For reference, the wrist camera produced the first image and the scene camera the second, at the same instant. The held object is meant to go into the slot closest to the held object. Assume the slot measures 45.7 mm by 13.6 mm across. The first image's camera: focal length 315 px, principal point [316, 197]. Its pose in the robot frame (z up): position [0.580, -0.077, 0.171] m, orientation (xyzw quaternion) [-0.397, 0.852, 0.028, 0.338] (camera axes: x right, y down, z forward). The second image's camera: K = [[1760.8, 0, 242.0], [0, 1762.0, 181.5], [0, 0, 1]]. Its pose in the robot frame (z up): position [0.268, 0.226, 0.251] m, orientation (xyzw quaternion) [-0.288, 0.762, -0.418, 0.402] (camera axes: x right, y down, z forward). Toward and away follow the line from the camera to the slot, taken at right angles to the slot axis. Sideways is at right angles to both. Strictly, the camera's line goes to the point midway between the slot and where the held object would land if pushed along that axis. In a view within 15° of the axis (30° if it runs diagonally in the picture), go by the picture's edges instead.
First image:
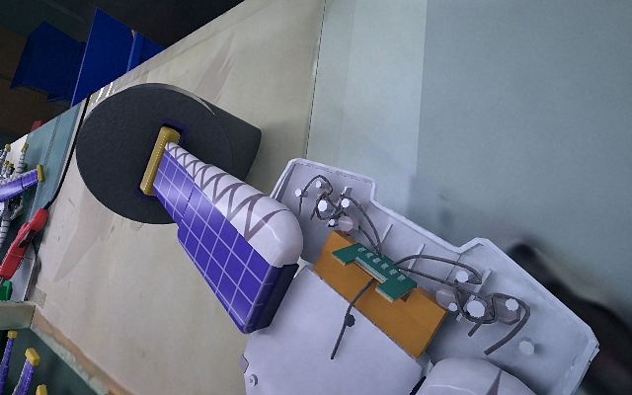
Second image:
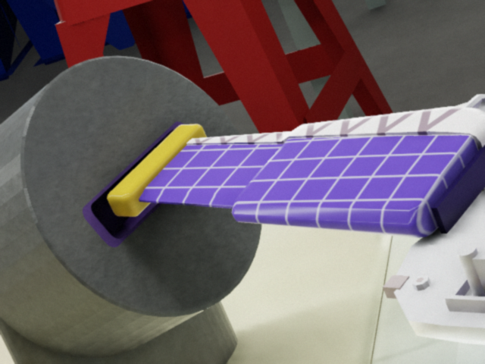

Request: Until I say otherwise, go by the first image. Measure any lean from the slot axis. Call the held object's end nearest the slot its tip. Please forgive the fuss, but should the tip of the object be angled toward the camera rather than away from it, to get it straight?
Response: No
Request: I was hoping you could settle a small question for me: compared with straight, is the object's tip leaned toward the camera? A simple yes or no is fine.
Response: Yes
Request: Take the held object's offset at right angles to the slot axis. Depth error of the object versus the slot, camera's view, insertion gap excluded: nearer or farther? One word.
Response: nearer
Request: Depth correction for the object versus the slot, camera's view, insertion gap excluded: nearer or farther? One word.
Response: farther
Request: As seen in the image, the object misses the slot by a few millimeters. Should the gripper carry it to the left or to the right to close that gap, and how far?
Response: To the right, 3.0 mm
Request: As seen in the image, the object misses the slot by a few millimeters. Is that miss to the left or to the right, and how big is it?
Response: To the left, 3.0 mm
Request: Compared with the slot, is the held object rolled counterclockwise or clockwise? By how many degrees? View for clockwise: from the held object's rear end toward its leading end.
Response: Counterclockwise, 1 degree
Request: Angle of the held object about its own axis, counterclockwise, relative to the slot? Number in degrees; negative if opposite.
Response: 1
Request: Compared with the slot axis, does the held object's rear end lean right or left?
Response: Right
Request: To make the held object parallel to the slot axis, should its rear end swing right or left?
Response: Left
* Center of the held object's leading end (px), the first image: [156, 158]
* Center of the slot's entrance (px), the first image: [161, 161]
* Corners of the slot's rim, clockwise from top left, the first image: [163, 121], [186, 131], [160, 197], [136, 191]
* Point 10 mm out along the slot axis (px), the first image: [160, 165]
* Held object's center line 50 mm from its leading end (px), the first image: [195, 196]
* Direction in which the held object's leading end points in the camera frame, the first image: [-0.68, -0.45, 0.57]
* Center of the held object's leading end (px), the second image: [147, 169]
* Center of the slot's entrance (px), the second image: [147, 182]
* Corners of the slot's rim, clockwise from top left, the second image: [87, 207], [175, 126], [203, 159], [117, 242]
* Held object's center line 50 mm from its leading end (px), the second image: [272, 168]
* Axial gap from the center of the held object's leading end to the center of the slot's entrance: 0.26 cm
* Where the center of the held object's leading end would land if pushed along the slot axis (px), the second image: [142, 172]
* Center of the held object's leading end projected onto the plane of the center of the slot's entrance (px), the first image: [156, 157]
